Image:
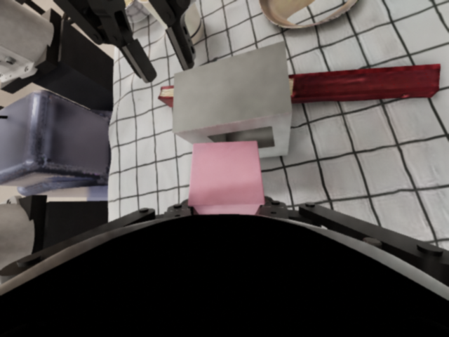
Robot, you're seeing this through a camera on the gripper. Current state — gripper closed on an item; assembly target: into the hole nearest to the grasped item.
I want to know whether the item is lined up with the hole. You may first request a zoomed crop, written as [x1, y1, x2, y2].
[130, 20, 350, 240]
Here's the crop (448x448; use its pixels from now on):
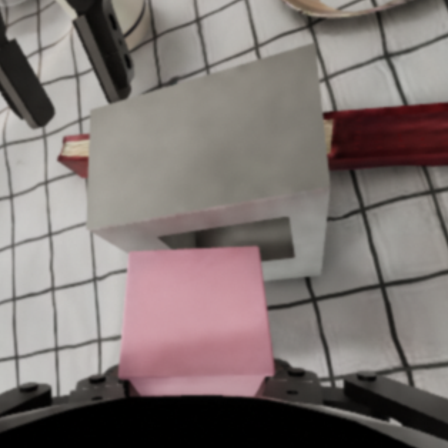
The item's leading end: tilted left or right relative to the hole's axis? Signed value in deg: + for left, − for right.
1
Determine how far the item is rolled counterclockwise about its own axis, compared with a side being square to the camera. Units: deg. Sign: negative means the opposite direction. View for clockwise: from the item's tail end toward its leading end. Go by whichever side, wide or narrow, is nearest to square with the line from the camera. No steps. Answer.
1
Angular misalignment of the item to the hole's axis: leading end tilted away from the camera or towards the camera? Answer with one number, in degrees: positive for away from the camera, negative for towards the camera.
17
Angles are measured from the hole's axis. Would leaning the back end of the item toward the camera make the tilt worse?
Yes
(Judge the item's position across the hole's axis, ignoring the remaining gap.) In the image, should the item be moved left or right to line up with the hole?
Right
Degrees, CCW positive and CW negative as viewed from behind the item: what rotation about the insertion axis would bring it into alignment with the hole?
17°
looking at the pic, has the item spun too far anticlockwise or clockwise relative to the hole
clockwise
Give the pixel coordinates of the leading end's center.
(195, 281)
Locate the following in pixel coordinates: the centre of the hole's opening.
(233, 248)
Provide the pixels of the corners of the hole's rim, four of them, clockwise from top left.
(156, 236), (289, 216), (295, 257), (196, 269)
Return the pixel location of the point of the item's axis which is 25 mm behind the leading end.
(196, 332)
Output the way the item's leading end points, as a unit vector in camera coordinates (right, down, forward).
[-0.02, -0.88, 0.47]
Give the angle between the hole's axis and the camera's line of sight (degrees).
71
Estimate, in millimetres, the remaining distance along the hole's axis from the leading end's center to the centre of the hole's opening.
15.2 mm
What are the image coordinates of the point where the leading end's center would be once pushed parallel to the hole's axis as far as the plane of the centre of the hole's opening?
(194, 248)
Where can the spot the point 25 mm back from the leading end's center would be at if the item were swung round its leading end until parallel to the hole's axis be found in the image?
(196, 336)
